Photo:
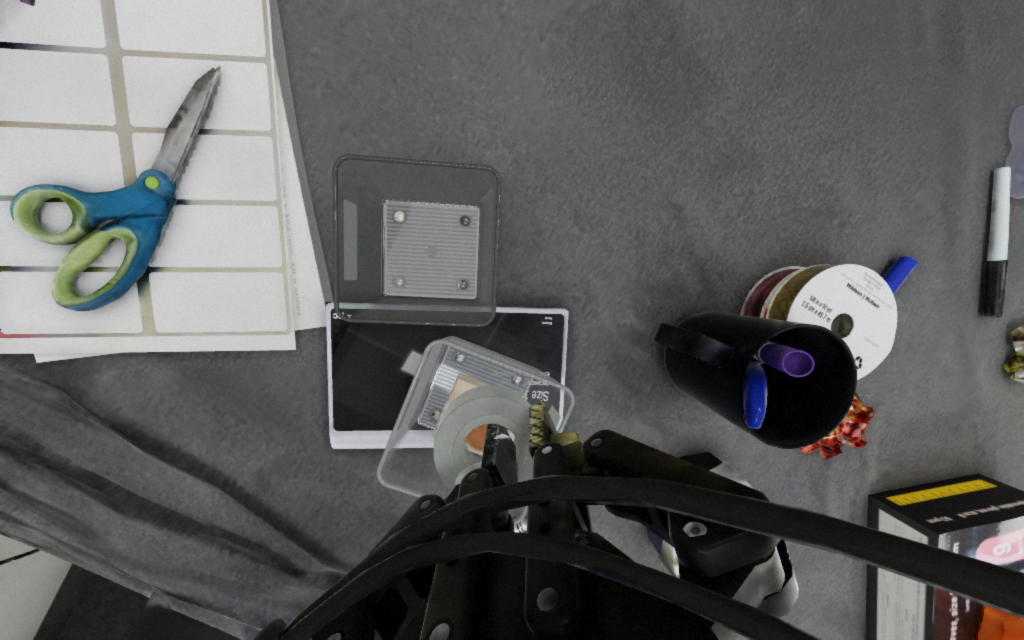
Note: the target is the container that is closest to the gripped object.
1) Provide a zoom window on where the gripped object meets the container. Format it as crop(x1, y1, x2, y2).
crop(280, 200, 670, 590)
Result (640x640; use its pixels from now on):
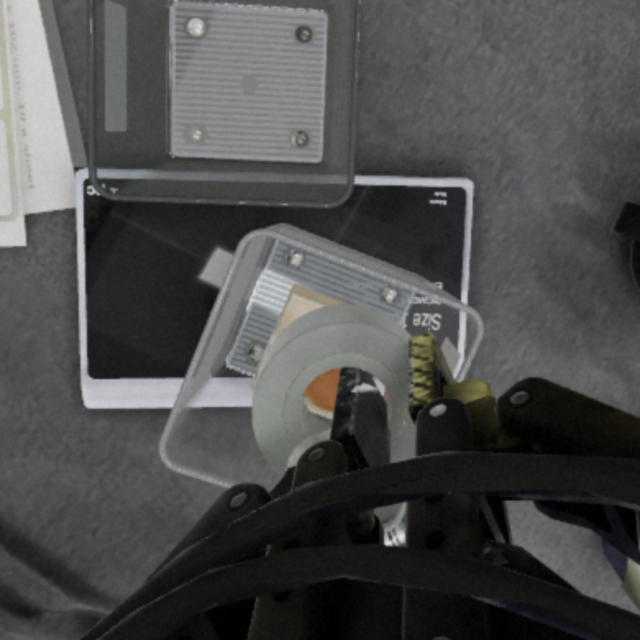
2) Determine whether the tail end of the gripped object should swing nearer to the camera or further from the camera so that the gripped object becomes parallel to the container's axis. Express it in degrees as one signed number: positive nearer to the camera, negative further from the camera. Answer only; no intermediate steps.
-1.6
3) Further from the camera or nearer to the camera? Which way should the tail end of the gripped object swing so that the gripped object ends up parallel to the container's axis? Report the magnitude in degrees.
1.6° further
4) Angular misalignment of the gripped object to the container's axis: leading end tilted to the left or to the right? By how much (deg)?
0.3° right
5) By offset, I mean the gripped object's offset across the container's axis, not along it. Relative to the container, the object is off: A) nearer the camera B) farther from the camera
A
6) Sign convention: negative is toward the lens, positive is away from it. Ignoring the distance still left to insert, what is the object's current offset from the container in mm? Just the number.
-16.3
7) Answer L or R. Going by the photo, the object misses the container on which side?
R
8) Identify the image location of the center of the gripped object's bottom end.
(343, 385)
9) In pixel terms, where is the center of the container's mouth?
(323, 389)
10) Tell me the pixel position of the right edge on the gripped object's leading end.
(426, 379)
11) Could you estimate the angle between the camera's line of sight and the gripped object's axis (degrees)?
23.4
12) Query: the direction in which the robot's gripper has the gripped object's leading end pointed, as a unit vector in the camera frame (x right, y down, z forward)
[-0.09, -0.10, 0.99]
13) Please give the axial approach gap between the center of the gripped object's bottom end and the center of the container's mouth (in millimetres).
32.7
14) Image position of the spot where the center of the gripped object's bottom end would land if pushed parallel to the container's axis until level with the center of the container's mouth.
(340, 347)
